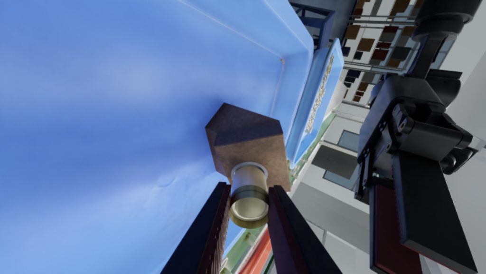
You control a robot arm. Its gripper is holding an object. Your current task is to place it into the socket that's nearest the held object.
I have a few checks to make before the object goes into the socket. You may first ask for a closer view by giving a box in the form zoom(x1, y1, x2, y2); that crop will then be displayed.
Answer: zoom(180, 110, 320, 250)
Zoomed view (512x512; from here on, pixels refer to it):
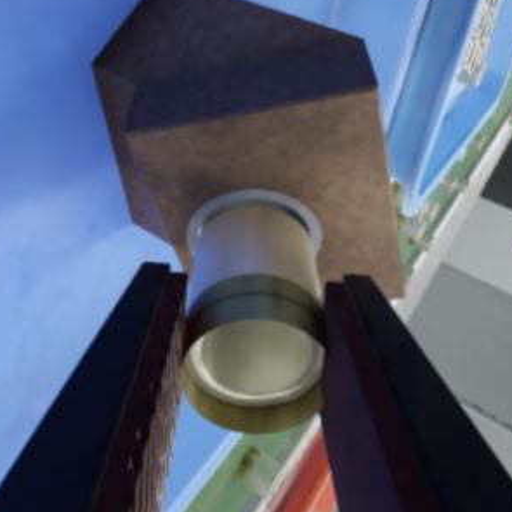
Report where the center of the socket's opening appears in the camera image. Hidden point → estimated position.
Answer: [253, 239]
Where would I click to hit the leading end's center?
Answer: [254, 255]
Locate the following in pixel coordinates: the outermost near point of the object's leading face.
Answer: [253, 204]
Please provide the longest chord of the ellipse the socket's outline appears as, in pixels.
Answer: 113 px
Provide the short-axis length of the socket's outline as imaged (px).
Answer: 78 px
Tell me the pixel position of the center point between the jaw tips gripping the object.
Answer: [252, 345]
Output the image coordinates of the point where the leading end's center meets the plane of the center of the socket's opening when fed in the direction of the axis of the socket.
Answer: [253, 220]
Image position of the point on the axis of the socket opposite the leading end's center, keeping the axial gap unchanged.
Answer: [254, 275]
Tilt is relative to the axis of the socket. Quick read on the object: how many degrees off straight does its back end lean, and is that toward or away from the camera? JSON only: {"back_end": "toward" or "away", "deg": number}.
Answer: {"back_end": "toward", "deg": 12}
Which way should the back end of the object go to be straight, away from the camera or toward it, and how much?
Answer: Away from the camera, 12 degrees.
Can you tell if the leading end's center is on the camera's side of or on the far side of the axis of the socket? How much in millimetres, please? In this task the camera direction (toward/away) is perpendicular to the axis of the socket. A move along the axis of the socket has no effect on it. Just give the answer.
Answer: Camera's side, 6 mm
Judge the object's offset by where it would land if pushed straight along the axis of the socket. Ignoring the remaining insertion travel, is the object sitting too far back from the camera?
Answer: No.
